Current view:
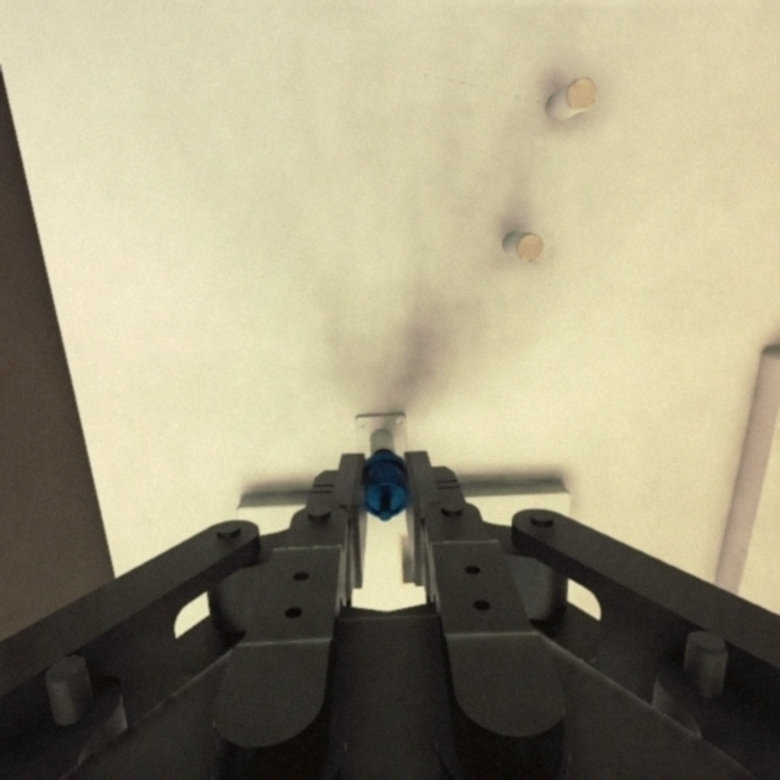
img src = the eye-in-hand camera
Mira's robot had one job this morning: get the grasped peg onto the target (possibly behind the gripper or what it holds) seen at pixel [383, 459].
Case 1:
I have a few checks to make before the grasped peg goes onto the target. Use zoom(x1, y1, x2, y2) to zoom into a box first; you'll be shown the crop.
zoom(340, 390, 470, 520)
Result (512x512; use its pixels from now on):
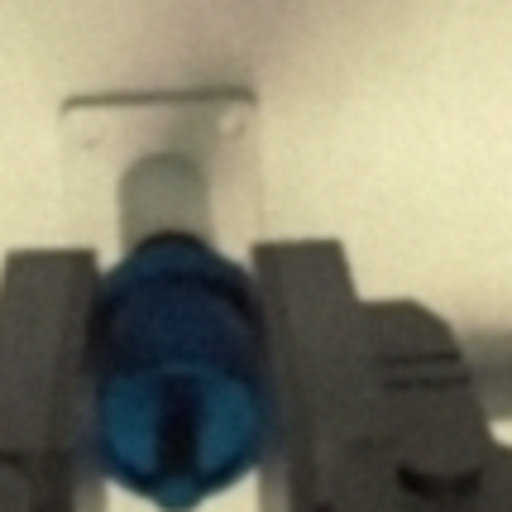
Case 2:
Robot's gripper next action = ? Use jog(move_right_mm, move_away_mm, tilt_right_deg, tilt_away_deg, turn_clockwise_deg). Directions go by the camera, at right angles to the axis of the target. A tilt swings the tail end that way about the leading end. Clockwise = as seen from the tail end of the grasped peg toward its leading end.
jog(-0.3, -2.0, 2, -9, 0)
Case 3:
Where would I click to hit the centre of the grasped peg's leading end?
(177, 313)
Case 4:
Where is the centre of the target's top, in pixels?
(171, 273)
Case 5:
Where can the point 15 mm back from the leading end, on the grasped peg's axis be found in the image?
(179, 434)
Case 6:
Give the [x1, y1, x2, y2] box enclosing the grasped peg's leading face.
[89, 241, 265, 382]
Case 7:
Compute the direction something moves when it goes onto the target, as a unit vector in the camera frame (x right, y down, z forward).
[-0.04, -0.32, 0.95]
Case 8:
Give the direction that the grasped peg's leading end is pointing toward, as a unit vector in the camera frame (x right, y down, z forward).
[-0.02, -0.46, 0.89]
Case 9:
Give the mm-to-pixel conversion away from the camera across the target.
11.2
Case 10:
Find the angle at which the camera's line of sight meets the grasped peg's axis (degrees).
35.8
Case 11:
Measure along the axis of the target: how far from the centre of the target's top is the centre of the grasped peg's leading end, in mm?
3.1 mm
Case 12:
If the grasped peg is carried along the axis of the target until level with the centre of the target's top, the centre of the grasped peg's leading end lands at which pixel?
(176, 295)
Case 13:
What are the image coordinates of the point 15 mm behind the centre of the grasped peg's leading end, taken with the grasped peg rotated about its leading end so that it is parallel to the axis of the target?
(184, 408)
